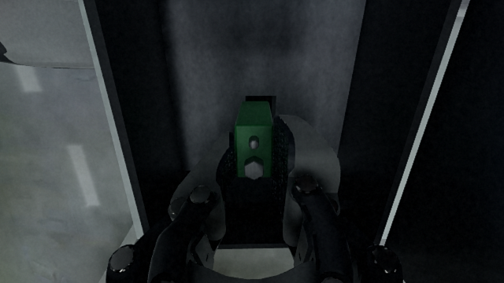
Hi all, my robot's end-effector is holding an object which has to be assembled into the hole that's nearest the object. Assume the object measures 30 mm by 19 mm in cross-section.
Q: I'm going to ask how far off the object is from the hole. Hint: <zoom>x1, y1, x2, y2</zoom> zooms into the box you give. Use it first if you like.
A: <zoom>190, 80, 300, 190</zoom>
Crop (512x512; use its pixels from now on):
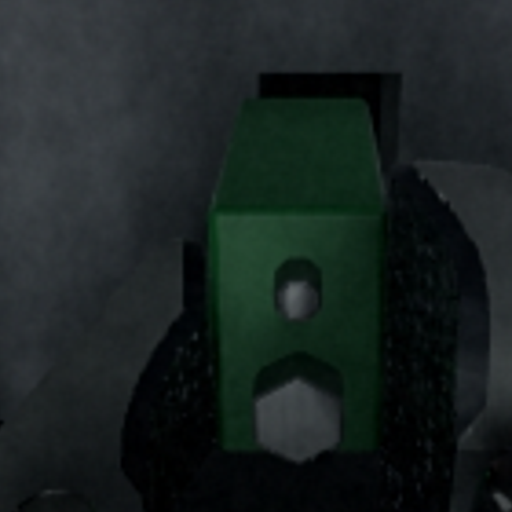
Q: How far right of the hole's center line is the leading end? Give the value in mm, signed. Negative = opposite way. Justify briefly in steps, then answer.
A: Leading end at (303,193), hole at (327,176)
Gap along the axis ≈ 1.0 mm
Pushed straight in, it lands at (303,191)
Its miss has a component of 25.5 px left
Scale that way ≈ 6.56 px/mm
Offset = 25.5 / 6.56 = 3.9 mm
Answer: -3.9
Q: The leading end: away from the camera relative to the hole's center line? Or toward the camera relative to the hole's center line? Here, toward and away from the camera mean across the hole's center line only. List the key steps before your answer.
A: Leading end at (303,193), hole at (327,176)
Gap along the axis ≈ 1.0 mm
Pushed straight in, it lands at (303,191)
Its miss has a component of 10.8 px away from the camera
Scale that way ≈ 6.2 px/mm
Offset = 10.8 / 6.2 = 1.7 mm
Answer: Away
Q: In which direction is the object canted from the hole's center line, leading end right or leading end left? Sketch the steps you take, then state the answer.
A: Leading end at (303,193)
50 mm back along its center line: (298,338)
If it were straight, that would be at (323,349)
The difference has a component of 22.4 px left
At about 9.16 px/mm, that's 22.4 / 9.16 = 2.4 mm
Its tail end leans asin(2.4 / 50) = 3° that way, so its leading end points right
Answer: Right
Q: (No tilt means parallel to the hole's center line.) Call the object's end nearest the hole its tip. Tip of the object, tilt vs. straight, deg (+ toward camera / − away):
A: -2°
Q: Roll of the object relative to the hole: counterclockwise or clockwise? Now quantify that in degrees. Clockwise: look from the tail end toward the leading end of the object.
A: 1° counterclockwise
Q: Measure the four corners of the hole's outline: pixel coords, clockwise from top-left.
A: (256,71), (402,71), (391,272), (257,273)
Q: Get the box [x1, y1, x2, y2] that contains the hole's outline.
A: [256, 71, 402, 273]
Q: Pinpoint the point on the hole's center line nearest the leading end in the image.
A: (327,178)
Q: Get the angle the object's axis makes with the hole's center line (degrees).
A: 3
